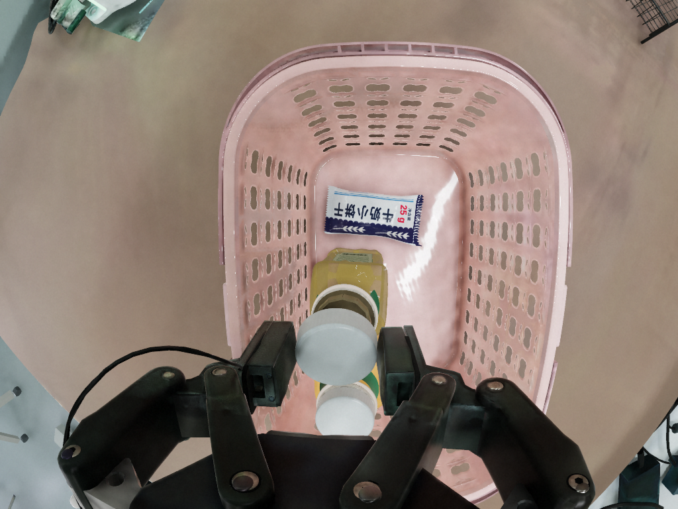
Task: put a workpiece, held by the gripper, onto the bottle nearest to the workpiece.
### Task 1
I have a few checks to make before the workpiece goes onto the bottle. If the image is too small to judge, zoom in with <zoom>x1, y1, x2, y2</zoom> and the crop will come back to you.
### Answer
<zoom>250, 240, 420, 410</zoom>
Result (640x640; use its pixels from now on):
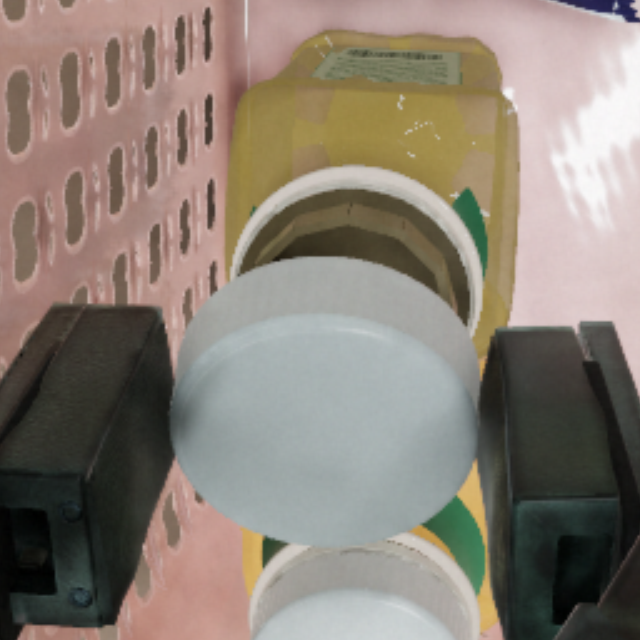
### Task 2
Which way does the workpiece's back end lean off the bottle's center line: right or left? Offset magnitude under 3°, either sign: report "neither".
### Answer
right
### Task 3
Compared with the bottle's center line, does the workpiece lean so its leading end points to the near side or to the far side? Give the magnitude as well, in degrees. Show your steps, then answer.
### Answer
If it were straight, the workpiece would be seen about 22° from end-on
It's seen about 39° from end-on
Its back end leans 39 - 22 = 17° to the far side, so its leading end points to the near side
So: near side, 17°
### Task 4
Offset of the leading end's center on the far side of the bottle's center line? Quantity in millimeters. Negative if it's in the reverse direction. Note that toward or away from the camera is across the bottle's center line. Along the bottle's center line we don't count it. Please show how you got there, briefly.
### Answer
Leading end at [328, 379], bottle at [347, 320]
Gap along the axis ≈ 34.4 mm
Pushed straight on, it lands at [350, 299]
Its miss has a component of 20.5 px to the near side
Scale that way ≈ 6.12 px/mm
Offset = 20.5 / 6.12 = 3.3 mm
So: -3.3
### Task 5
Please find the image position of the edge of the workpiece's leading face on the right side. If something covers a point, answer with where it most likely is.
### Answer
[474, 406]
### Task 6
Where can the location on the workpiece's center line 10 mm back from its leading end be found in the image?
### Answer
[324, 430]
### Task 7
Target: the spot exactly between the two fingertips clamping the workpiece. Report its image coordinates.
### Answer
[331, 377]
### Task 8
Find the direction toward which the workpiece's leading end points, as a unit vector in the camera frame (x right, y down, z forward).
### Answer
[0.05, -0.42, 0.91]
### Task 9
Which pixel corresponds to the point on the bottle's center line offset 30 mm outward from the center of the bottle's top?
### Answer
[328, 391]
